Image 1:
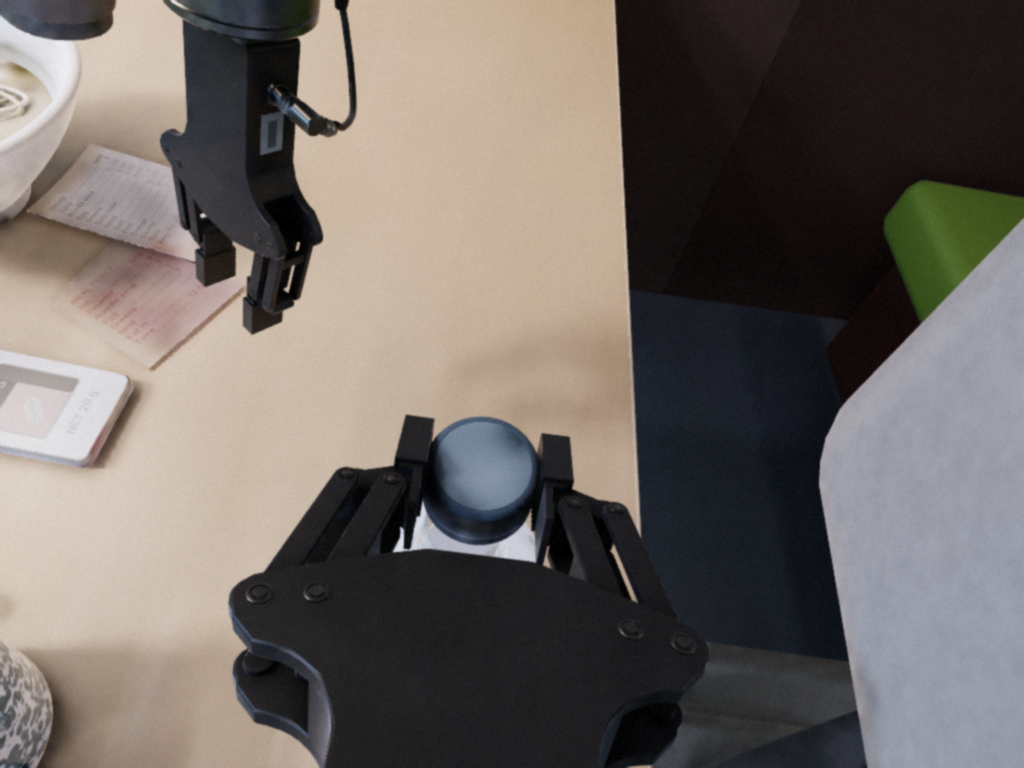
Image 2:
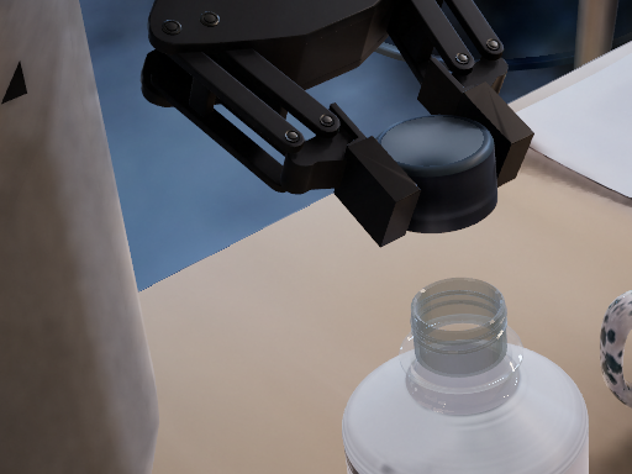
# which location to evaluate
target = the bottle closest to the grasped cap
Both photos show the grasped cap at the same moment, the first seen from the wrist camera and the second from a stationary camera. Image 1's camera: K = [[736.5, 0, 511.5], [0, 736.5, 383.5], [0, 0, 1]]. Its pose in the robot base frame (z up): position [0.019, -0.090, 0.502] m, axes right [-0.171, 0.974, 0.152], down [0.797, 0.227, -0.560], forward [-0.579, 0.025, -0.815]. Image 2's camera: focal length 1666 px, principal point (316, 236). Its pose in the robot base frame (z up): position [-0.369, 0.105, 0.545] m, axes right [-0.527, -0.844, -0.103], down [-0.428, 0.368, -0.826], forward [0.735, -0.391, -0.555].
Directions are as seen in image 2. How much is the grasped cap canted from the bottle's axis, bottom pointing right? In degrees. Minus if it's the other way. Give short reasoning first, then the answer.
Bottom at (436, 202)
10 mm back along its center line: (434, 167)
If it were straight, that would be at (434, 168)
The difference has a component of 0.1 px right
At about 4.04 px/mm, that's 0.1 / 4.04 = 0.0 mm
Its upper end leans asin(0.0 / 10) = 0° that way
Answer: 0

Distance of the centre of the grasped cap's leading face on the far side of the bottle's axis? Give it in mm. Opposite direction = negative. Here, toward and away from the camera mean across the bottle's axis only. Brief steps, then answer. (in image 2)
Image 2: bottom at (436, 202), bottle at (457, 303)
Image 1: bottom at (477, 492), bottle at (462, 525)
Let g be the gap along the axis, d the offset away from image 2's camera, and s the offset to the right in image 2
s ≈ -3.5 mm
In image 2 it looks 25.7 mm out along the axis: 0.8 g + 0.59 d = 25.7
In image 1 it looks 9.5 mm out along the axis: 0.41 g - 0.77 d + 0.5 s = 9.5
Solving: g = 30.8 mm, d = 1.8 mm
Answer: 1.8

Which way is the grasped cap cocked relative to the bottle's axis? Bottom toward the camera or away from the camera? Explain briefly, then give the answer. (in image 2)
If it were straight, the grasped cap would be seen about 57° from end-on
It's seen about 59° from end-on
Its upper end leans 59 - 57 = 2° away from the camera, so its bottom points toward the camera
Answer: toward

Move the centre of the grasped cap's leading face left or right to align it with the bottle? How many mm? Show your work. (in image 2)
Bottom at (436, 202), bottle at (457, 303)
Gap along the axis ≈ 30.7 mm
Pushed straight on, it lands at (444, 300)
Its miss has a component of 13.3 px left
Scale that way ≈ 3.84 px/mm
Offset = 13.3 / 3.84 = 3.5 mm
Answer: right, 3.5 mm

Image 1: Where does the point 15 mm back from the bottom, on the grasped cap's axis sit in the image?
(482, 468)

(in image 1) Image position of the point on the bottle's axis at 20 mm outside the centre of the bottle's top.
(469, 497)

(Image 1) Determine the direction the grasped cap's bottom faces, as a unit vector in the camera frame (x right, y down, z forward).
[-0.12, 0.54, 0.83]

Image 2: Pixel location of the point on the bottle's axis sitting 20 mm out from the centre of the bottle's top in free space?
(453, 240)

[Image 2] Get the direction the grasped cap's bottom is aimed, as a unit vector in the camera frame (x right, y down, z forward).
[0.10, 0.85, 0.52]

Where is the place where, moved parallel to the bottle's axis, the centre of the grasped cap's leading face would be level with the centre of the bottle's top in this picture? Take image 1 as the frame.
(466, 536)
